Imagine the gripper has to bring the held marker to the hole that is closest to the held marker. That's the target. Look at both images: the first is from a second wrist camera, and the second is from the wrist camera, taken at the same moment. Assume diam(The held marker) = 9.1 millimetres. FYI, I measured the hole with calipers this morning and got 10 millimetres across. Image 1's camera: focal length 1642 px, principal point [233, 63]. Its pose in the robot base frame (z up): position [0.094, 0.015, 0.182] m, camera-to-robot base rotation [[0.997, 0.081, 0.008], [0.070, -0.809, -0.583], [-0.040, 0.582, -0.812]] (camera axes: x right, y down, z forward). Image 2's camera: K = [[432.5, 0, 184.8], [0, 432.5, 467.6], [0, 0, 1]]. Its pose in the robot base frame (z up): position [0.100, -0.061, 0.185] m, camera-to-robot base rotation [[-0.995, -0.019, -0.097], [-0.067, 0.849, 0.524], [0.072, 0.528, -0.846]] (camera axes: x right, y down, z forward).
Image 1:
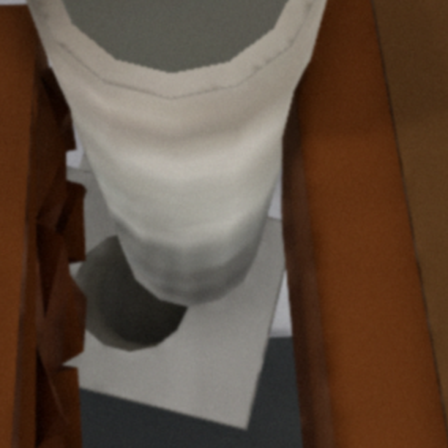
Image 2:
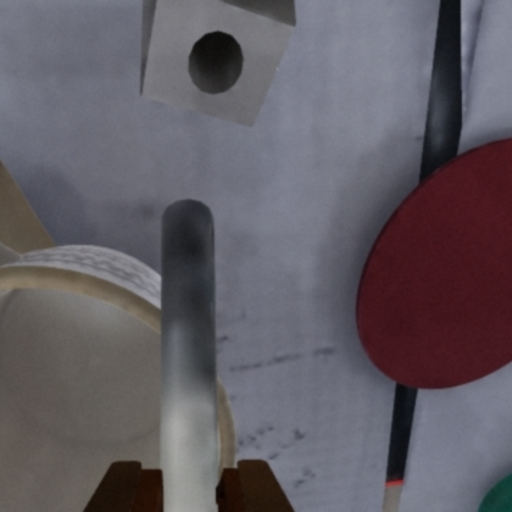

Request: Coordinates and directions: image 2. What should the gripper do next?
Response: Swing the held marker's back end 4° nearer to the camera, pivoting on its leading end. Move the held marker 5.3 mm to the right and 2.5 mm nearer to the camera. Then guide it straight in.

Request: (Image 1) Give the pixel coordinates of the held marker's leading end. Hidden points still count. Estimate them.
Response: [190, 239]

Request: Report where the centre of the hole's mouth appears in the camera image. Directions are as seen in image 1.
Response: [131, 291]

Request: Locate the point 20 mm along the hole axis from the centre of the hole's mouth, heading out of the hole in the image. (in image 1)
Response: [120, 286]

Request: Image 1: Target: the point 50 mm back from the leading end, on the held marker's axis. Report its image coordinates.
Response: [181, 69]

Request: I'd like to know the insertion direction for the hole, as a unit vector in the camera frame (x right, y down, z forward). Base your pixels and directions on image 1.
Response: [-0.02, 0.16, 0.99]

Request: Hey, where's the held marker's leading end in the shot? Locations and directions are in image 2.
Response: [187, 216]

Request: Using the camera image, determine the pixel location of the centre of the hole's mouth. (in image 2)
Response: [215, 64]

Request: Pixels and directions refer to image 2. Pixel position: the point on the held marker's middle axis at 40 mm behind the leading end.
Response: [189, 447]

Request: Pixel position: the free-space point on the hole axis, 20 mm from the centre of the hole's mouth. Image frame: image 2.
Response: [218, 153]

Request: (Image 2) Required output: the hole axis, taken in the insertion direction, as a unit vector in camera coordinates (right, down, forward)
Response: [0.00, -0.97, 0.23]

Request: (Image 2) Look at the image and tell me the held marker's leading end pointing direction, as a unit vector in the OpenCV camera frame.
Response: [0.00, -0.99, 0.16]

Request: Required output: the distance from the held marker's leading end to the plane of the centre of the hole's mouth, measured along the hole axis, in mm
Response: 30.0 mm

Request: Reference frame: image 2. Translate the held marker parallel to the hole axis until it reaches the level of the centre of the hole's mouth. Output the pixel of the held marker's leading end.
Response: [186, 81]

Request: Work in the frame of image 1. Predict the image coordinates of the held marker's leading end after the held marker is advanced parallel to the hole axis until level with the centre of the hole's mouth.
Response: [192, 257]

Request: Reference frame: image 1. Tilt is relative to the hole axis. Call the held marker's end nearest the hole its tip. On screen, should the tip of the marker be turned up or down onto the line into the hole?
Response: up

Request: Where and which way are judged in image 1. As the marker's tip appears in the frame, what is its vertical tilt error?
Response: Tip tilted down
